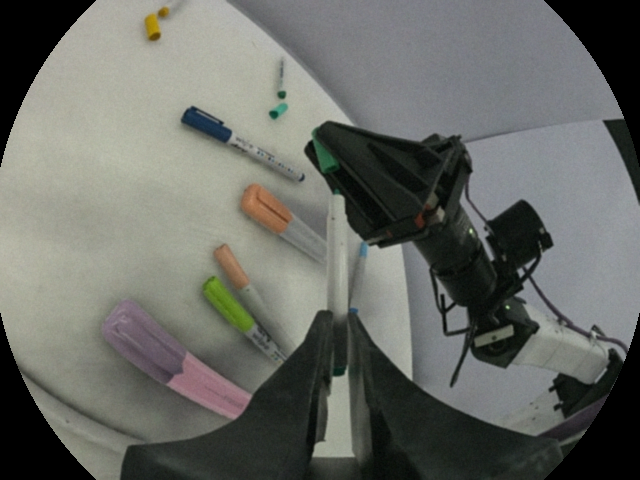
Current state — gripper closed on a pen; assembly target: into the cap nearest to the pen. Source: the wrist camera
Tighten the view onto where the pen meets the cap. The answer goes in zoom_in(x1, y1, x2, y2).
zoom_in(290, 140, 390, 240)
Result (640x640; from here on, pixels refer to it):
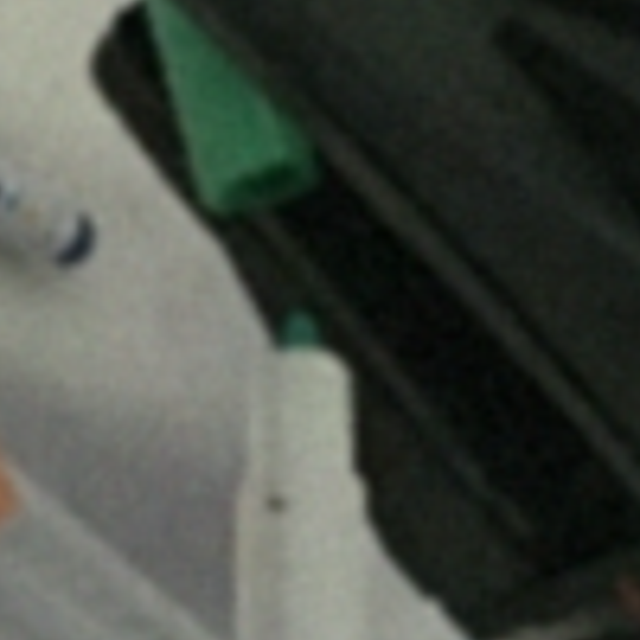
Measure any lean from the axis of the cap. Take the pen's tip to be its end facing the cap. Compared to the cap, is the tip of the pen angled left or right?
Right.
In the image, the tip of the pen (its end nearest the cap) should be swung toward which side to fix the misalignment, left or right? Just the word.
left
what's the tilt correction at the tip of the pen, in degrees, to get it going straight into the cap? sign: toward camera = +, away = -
+13.6°
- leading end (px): [299, 313]
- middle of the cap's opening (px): [262, 187]
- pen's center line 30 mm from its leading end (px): [303, 599]
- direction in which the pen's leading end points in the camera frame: [0.01, -0.96, 0.28]
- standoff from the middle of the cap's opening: 13.6 mm
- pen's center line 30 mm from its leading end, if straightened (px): [378, 603]
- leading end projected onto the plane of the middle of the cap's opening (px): [264, 192]
